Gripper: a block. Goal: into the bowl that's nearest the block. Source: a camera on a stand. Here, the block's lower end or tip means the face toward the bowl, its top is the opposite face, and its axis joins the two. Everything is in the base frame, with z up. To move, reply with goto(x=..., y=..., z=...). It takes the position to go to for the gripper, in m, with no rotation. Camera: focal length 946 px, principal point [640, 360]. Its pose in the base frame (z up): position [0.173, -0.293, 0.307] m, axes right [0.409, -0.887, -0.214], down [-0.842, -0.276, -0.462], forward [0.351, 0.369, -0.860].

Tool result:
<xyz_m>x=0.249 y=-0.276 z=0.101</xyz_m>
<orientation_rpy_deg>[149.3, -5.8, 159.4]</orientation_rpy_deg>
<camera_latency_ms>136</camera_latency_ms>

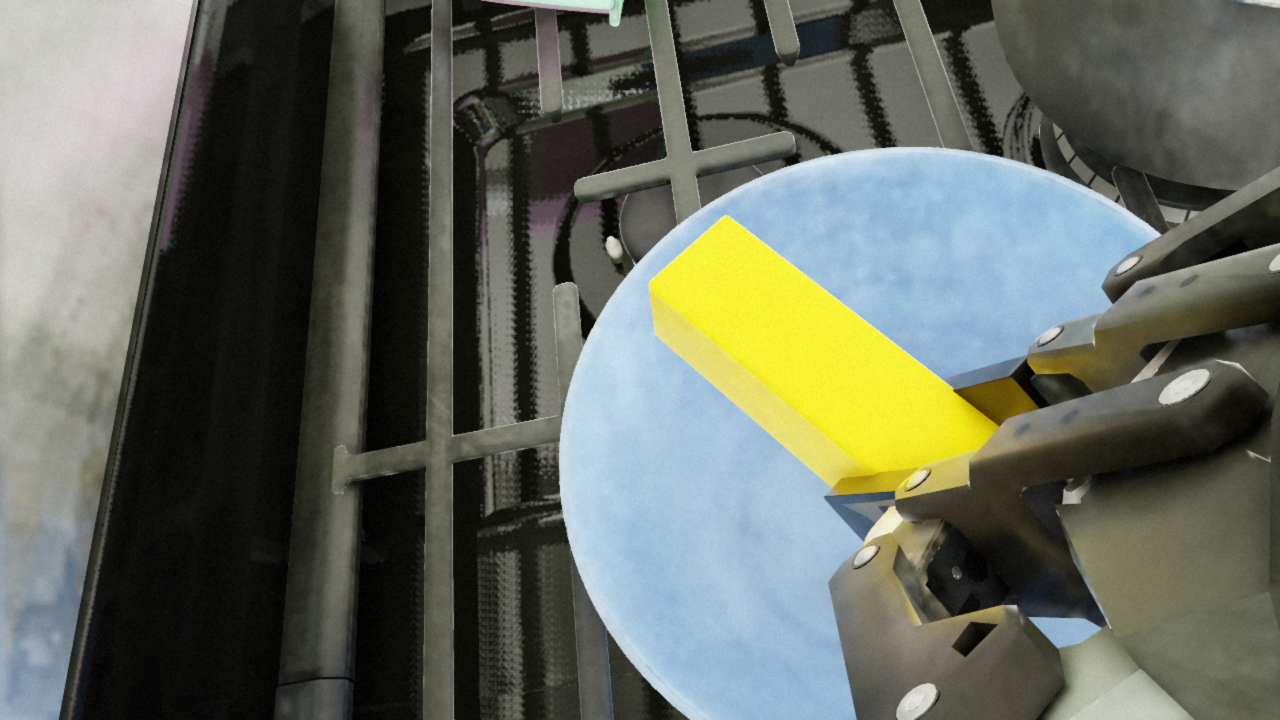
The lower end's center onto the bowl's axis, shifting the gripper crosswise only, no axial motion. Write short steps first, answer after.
Now at x=0.249 y=-0.276 z=0.101
Move by x=0.006 y=-0.016 z=0.000
x: 0.249 + 0.006 = 0.255
y: -0.276 - 0.016 = -0.292
z: 0.101 + 0.000 = 0.101
Answer: goto(x=0.255, y=-0.292, z=0.101)
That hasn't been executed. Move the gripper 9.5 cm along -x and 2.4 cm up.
goto(x=0.154, y=-0.276, z=0.125)
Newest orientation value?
[149.3, -5.8, 159.4]
